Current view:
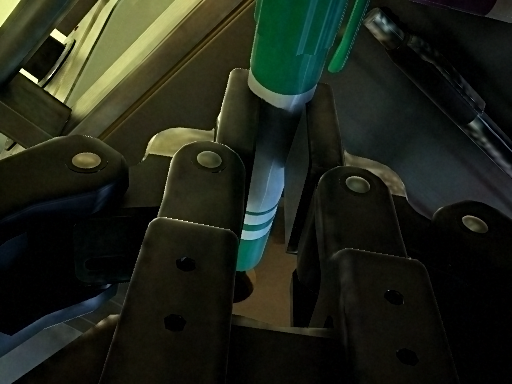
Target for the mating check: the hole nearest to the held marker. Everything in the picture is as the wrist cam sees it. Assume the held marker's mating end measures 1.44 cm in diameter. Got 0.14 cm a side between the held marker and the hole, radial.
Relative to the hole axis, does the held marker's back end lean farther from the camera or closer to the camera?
farther

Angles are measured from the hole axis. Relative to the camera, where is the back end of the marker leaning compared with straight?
Away from the camera

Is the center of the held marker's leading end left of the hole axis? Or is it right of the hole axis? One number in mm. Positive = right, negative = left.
0

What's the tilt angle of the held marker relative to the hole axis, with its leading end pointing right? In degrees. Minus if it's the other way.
1

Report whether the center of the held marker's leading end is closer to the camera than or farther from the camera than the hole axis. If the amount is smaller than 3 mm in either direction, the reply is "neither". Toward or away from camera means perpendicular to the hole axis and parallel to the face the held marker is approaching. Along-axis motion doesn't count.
farther

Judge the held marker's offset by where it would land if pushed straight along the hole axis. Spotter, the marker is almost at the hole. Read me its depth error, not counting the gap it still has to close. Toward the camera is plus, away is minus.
-4 mm

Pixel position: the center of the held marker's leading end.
(239,250)

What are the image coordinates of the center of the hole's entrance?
(230,278)

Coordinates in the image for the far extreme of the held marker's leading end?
(245,231)

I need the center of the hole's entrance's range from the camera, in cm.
21.0 cm

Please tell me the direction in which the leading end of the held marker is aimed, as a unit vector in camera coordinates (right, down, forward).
[-0.13, 0.52, 0.85]

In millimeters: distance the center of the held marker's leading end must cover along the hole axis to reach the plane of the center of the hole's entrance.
14 mm

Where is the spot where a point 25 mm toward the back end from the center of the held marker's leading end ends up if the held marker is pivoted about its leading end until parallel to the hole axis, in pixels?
(249,218)

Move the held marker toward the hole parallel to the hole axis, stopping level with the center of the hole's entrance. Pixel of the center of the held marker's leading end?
(234,266)

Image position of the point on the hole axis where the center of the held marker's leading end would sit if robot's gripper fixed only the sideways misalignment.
(235,263)
